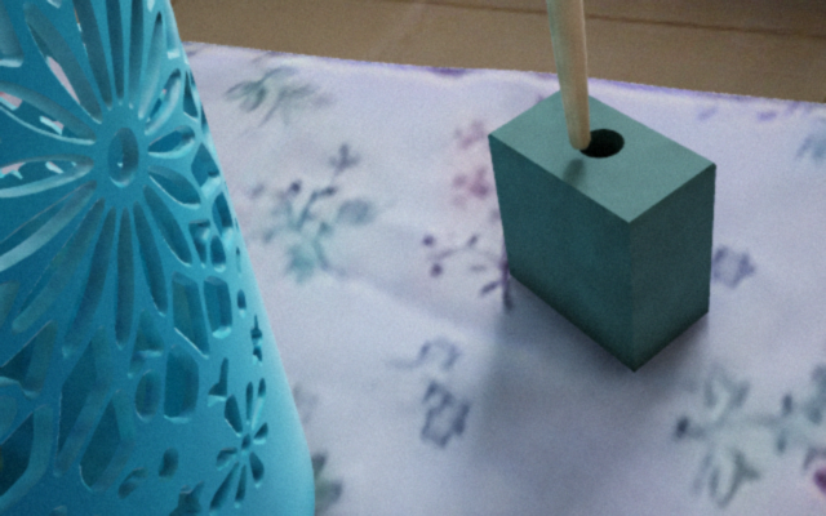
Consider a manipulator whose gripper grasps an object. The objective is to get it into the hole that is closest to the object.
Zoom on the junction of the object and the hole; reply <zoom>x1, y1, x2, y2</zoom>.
<zoom>480, 0, 720, 240</zoom>
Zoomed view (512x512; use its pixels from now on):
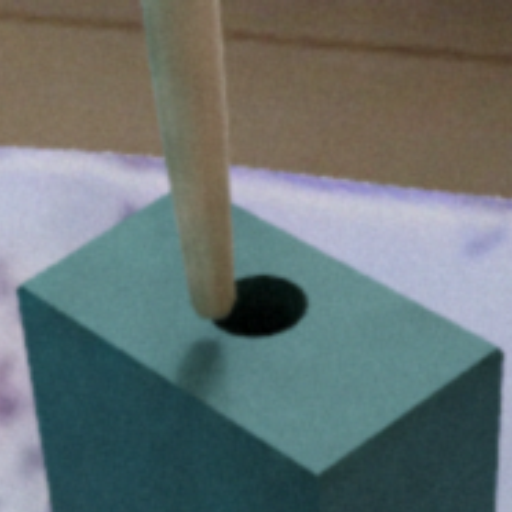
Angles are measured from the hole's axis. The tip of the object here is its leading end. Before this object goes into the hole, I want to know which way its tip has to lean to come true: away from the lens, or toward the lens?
Away from the lens
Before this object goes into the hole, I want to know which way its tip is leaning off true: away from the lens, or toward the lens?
Toward the lens
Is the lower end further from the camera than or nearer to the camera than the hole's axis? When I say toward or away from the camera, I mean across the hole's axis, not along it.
Nearer
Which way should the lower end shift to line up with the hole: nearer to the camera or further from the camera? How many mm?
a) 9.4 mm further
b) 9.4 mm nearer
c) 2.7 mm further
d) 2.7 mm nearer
c
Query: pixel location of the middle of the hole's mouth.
[257, 306]
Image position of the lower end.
[213, 310]
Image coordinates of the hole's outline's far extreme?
[255, 275]
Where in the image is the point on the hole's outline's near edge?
[260, 337]
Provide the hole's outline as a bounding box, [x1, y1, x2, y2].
[208, 275, 307, 337]
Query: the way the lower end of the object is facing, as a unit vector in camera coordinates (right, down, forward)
[0.20, 0.77, 0.60]
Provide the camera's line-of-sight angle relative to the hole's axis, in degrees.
51
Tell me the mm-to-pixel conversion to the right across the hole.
12.1
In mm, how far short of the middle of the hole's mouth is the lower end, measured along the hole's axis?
2.1 mm
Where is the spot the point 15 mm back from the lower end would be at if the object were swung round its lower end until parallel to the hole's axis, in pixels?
[202, 160]
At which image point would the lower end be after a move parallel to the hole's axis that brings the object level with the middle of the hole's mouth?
[215, 330]
